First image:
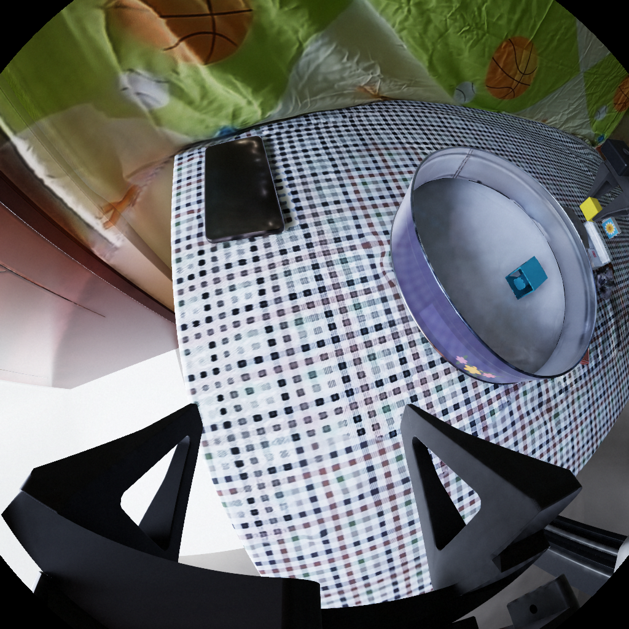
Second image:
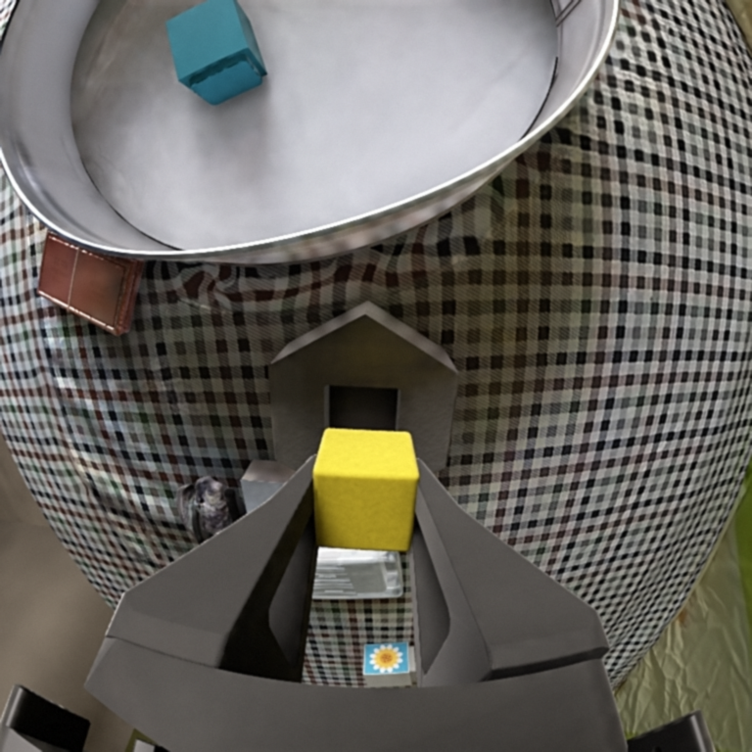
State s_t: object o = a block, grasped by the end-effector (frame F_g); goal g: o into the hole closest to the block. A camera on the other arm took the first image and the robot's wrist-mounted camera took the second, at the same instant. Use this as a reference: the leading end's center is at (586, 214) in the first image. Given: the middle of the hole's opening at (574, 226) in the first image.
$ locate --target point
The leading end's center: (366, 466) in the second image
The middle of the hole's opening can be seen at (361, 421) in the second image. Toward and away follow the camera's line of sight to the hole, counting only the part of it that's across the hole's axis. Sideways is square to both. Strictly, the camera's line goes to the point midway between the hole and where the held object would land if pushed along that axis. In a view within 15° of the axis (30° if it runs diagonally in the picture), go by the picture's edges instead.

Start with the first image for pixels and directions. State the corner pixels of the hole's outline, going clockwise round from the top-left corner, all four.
(566, 217), (574, 218), (582, 235), (574, 234)
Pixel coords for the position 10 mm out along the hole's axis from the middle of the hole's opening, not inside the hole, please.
(578, 223)
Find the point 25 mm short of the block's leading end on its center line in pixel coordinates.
(596, 205)
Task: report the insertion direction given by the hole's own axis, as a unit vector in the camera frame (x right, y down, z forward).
[-0.04, 0.28, 0.96]
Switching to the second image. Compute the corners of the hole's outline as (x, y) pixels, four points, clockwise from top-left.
(323, 384), (401, 388), (396, 454), (324, 450)
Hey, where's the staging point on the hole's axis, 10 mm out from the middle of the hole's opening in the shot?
(360, 432)
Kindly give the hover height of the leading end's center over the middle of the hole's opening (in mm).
32.7 mm
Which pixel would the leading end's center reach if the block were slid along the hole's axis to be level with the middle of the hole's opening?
(369, 422)
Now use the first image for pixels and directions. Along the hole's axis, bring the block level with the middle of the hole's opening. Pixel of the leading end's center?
(573, 224)
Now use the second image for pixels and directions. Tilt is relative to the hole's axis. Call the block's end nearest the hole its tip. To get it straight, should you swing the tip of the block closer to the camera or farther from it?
closer
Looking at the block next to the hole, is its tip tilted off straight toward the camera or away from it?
Its tip is tilted off away from the camera.
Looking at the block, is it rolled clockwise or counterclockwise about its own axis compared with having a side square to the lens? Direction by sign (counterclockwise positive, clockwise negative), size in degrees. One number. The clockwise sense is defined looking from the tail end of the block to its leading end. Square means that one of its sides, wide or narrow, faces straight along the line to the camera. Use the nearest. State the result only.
1
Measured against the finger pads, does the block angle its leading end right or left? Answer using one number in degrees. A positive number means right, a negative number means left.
0
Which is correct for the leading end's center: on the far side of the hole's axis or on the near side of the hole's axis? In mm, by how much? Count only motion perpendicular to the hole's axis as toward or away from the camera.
0.0 mm
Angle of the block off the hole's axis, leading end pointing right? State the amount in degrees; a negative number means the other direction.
0
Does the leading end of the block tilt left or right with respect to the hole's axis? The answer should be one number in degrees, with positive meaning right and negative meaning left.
0
